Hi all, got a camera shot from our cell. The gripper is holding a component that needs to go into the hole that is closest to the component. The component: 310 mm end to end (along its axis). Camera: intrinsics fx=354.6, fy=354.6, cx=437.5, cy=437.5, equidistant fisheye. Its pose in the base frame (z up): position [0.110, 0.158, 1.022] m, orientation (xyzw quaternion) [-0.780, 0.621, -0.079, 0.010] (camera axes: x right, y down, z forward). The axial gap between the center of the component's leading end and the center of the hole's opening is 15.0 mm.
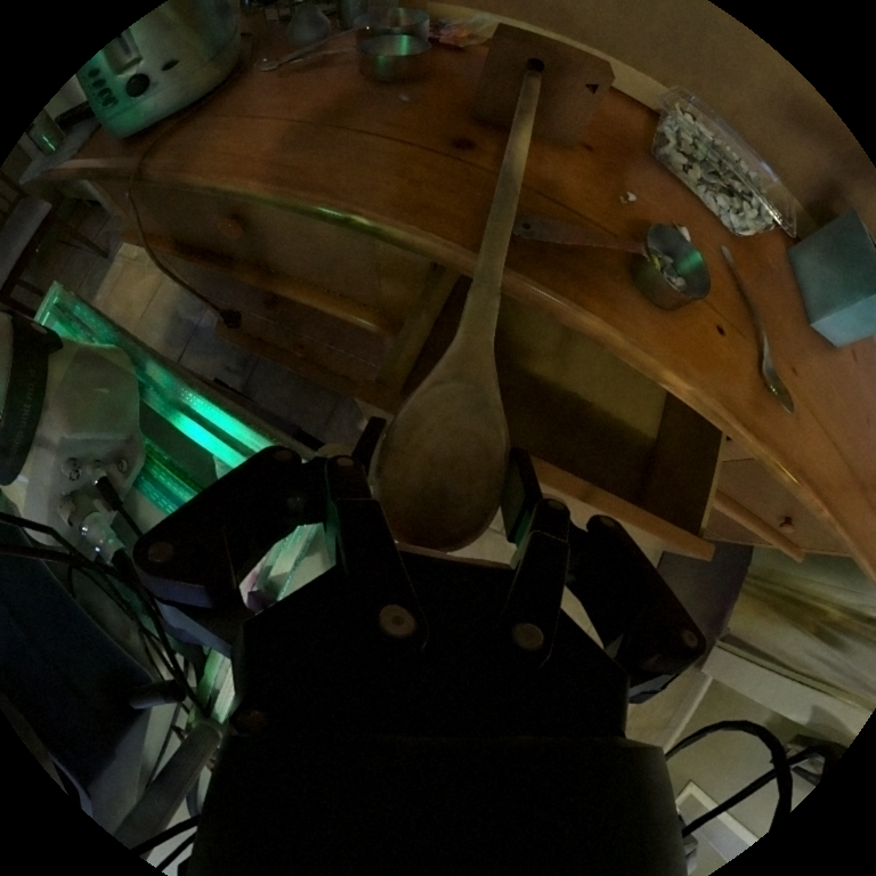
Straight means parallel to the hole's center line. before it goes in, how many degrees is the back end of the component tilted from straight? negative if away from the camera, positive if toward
-8°
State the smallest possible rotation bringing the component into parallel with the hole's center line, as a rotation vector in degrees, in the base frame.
[0, 8, 0]
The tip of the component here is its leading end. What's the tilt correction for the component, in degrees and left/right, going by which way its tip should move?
2° left
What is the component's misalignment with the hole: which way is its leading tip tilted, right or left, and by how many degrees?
Right, 2 degrees
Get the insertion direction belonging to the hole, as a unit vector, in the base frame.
[1.00, 0.00, 0.00]
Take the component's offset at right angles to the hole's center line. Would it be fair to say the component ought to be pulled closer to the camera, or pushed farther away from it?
pulled
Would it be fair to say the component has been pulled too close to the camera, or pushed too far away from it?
pushed
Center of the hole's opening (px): (535, 65)
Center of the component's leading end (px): (533, 74)
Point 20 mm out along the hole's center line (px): (533, 73)
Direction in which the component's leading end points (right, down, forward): [0.23, -0.97, 0.00]
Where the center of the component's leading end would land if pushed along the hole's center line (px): (534, 68)
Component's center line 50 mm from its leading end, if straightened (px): (529, 100)
